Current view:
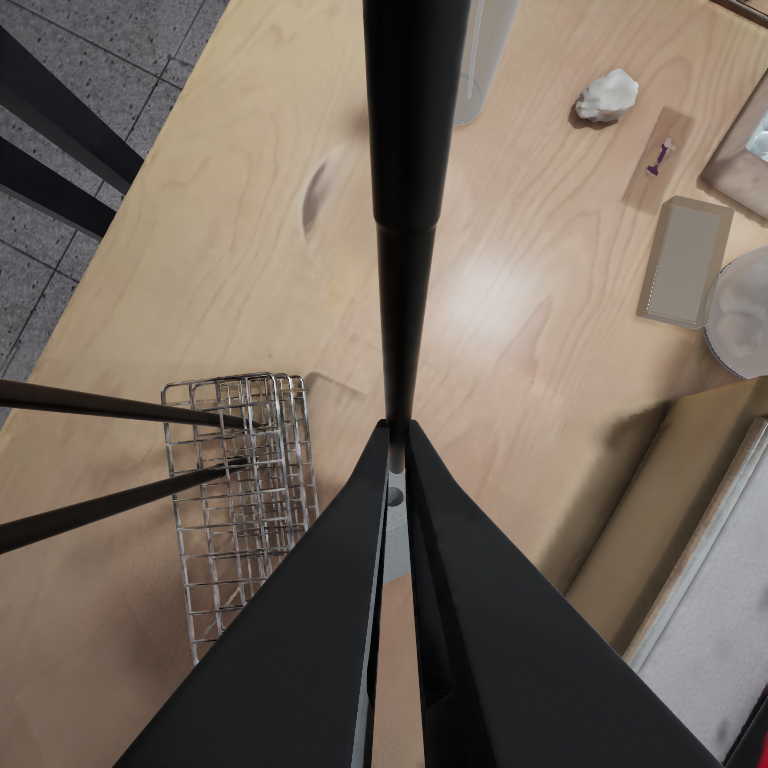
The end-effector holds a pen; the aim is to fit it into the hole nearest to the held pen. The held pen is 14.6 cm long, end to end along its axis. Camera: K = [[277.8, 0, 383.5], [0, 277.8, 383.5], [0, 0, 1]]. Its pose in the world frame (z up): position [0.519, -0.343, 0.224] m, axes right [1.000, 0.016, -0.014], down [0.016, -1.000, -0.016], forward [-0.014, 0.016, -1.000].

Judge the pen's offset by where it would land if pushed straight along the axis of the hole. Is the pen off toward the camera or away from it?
toward

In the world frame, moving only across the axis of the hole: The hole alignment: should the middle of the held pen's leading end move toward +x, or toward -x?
-x

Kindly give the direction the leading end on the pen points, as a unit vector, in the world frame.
[0.02, -0.53, -0.85]

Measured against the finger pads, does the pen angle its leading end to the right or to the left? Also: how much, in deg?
Right, 0.9°

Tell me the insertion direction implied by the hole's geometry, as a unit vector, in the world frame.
[0.02, -0.85, -0.52]

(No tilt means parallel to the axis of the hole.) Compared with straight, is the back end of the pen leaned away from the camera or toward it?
Toward the camera

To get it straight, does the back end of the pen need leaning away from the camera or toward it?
Away from the camera

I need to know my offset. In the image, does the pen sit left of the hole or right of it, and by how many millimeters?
Right of it, 1.9 mm

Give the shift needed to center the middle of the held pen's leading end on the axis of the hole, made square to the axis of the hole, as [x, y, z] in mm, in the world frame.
[-1.8, 2.5, -4.2]

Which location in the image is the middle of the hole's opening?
[392, 496]

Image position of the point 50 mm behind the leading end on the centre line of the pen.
[399, 415]

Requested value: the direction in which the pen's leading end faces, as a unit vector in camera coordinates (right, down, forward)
[0.02, 0.54, 0.84]

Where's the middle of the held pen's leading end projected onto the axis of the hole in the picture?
[392, 457]

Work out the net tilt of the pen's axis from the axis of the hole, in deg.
26.6°
